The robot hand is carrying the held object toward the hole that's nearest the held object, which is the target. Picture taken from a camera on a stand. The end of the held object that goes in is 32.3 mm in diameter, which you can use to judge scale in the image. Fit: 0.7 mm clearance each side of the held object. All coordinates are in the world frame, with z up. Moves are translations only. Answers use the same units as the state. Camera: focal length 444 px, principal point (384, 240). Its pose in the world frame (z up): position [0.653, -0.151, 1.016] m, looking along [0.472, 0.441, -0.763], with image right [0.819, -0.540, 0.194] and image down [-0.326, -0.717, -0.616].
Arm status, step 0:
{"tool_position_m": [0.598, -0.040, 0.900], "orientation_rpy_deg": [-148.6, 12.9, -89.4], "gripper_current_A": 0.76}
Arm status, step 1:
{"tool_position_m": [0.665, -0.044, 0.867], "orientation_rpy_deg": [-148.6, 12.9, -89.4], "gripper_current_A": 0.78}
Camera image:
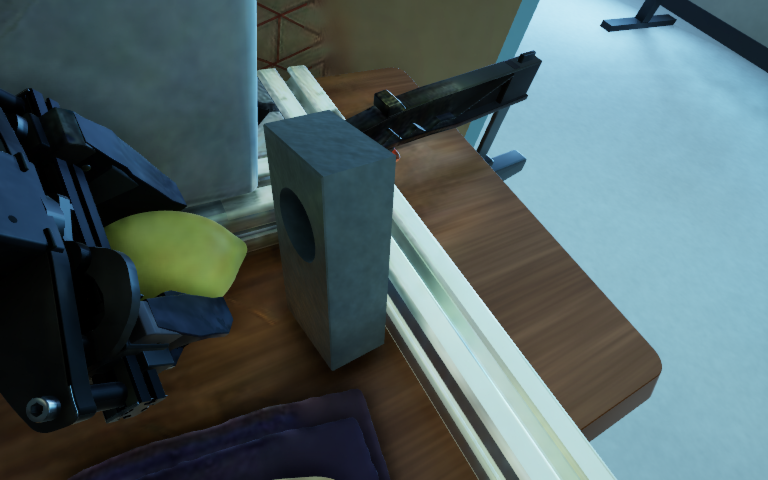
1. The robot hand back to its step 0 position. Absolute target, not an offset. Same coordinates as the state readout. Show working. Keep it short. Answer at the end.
Now at [0.665, -0.044, 0.867]
Move by [-0.067, 0.004, 0.033]
x: 0.665 - 0.067 = 0.598
y: -0.044 + 0.004 = -0.040
z: 0.867 + 0.033 = 0.900
=> [0.598, -0.040, 0.900]
